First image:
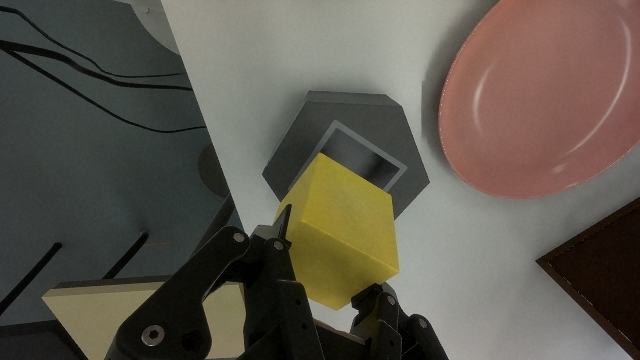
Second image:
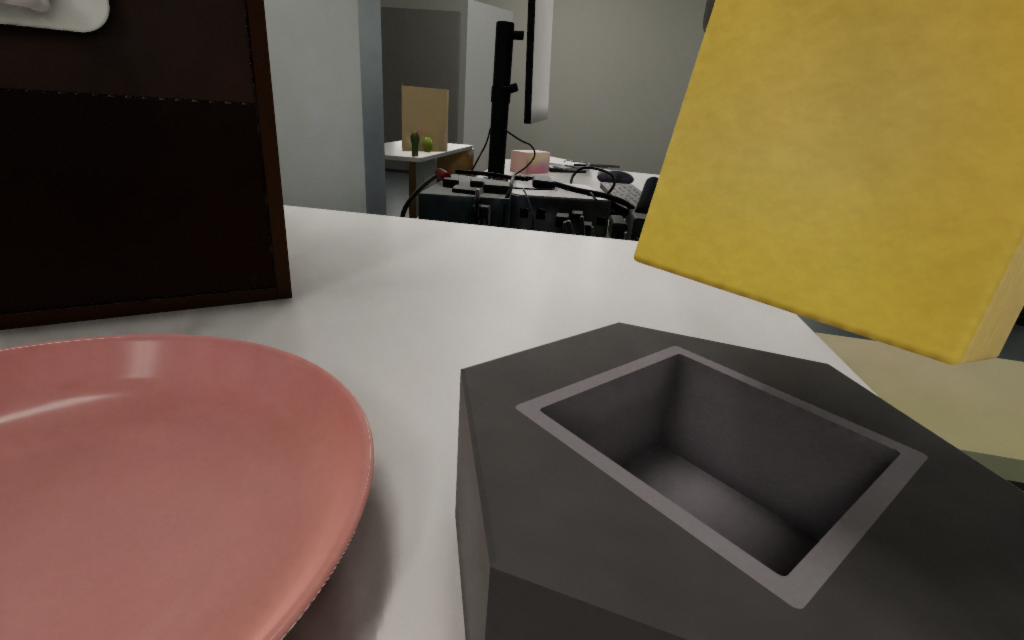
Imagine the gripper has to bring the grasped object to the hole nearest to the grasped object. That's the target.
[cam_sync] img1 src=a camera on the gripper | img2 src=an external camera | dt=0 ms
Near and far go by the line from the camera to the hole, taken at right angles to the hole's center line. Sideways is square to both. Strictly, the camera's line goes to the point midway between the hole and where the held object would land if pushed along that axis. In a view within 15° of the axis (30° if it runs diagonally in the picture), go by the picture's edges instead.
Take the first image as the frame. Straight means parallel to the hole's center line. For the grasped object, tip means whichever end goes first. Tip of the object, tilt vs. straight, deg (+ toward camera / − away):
10°
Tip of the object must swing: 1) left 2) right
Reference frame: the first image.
1
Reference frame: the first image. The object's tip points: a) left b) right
b
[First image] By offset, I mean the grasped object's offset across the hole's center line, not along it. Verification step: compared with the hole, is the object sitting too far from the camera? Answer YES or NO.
NO
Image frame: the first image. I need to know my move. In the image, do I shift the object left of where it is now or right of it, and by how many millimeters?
Right of it, 12.8 mm
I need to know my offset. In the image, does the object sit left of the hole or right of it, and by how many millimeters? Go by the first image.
Left of it, 12.8 mm
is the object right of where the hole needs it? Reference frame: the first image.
no
